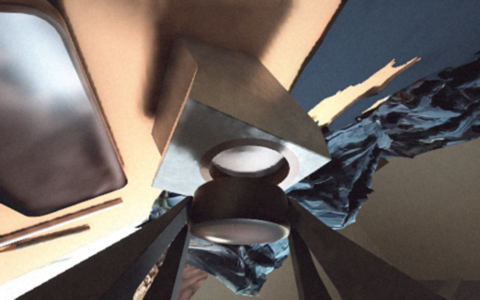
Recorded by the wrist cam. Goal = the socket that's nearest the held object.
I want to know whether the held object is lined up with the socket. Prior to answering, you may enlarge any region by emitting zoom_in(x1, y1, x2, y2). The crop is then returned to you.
zoom_in(180, 120, 340, 280)
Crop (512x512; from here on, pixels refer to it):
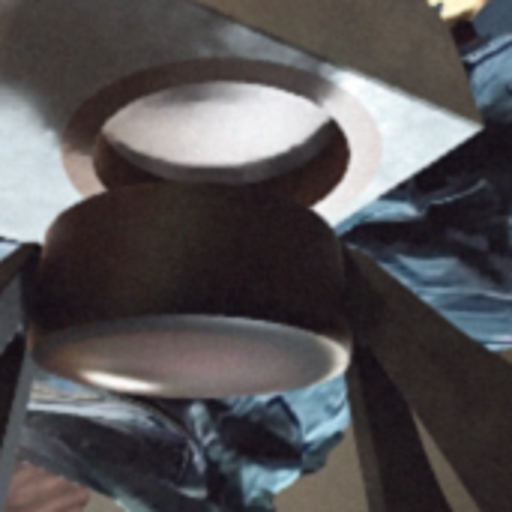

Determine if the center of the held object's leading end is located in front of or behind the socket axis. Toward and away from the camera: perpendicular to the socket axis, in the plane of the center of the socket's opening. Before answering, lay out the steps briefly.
Leading end at (191, 250), socket at (220, 166)
Gap along the axis ≈ 22.0 mm
Pushed straight in, it lands at (193, 153)
Its miss has a component of 13.7 px toward the viewer
Scale that way ≈ 2.69 px/mm
Offset = 13.7 / 2.69 = 5.1 mm
So: in front

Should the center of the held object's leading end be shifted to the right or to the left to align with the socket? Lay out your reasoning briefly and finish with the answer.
Leading end at (191, 250), socket at (220, 166)
Gap along the axis ≈ 22.0 mm
Pushed straight in, it lands at (193, 153)
Its miss has a component of 26.6 px to the left
Scale that way ≈ 4.73 px/mm
Offset = 26.6 / 4.73 = 5.6 mm
So: right

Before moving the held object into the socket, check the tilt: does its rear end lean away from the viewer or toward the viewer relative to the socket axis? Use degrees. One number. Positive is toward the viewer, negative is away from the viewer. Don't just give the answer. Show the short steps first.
Leading end at (191, 250)
20 mm back along its center line: (189, 364)
If it were straight, that would be at (190, 362)
The difference has a component of 2.4 px away from the viewer
At about 1.93 px/mm, that's 2.4 / 1.93 = 1.2 mm
Its rear end leans asin(1.2 / 20) = 3° that way, so its leading end points toward the viewer
So: -3
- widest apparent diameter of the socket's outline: 257 px
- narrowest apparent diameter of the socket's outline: 146 px
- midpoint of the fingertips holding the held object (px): (191, 271)
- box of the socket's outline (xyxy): [92, 82, 349, 228]
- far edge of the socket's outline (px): (218, 228)
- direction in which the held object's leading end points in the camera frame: [0.02, -0.80, 0.60]
